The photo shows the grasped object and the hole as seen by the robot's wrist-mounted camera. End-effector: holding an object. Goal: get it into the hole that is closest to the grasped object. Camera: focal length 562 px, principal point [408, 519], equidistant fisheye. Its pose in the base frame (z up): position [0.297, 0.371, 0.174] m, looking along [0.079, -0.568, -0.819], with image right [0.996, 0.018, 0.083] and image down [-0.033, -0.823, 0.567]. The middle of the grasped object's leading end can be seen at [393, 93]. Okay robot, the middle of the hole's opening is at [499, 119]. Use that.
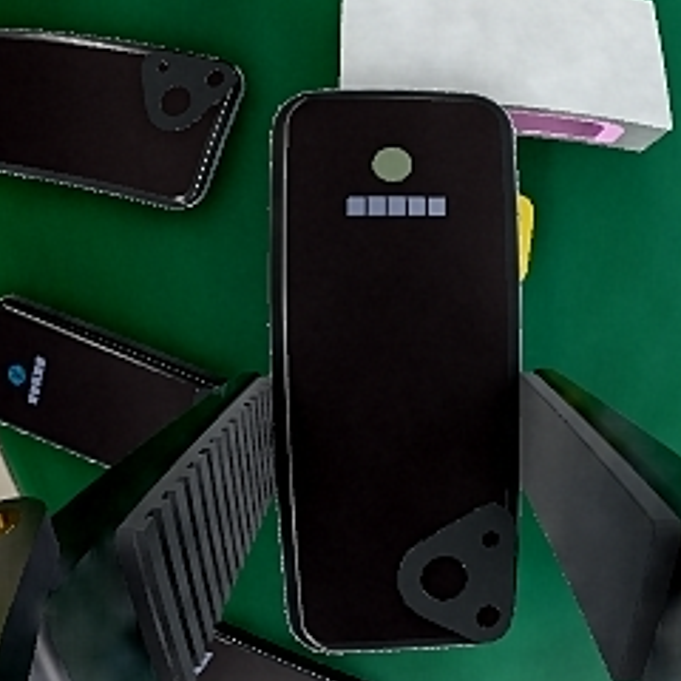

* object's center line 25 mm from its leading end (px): [394, 203]
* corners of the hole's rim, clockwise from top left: [389, 107], [608, 124], [594, 138], [389, 124]
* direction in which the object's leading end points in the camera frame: [-0.02, -0.97, -0.25]
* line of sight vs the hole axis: 65°
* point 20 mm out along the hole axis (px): [502, 198]
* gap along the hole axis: 1 mm
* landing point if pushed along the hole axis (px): [393, 88]
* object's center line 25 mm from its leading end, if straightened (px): [393, 204]
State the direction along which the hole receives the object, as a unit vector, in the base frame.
[0.00, 0.94, -0.33]
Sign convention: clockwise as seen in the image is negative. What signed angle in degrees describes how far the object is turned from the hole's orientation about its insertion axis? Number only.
-3
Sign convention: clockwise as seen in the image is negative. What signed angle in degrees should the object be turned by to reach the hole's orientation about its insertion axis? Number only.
3
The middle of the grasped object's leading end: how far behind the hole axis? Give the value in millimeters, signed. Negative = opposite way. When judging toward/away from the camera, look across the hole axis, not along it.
-17
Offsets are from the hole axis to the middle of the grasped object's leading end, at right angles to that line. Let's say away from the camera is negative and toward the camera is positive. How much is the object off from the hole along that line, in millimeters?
+17 mm
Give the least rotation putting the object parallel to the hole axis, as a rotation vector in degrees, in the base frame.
[1, 0, 0]
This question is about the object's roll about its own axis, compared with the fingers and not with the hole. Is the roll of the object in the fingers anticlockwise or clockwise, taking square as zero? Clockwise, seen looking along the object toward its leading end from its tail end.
clockwise
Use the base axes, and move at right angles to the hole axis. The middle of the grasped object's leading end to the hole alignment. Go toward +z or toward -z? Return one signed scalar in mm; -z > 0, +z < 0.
12
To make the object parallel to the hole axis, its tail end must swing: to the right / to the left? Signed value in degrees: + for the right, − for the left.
0
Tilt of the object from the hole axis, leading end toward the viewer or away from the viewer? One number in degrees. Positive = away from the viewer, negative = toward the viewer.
1
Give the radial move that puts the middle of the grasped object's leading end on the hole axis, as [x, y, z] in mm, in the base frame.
[24.5, -4.2, -12.0]
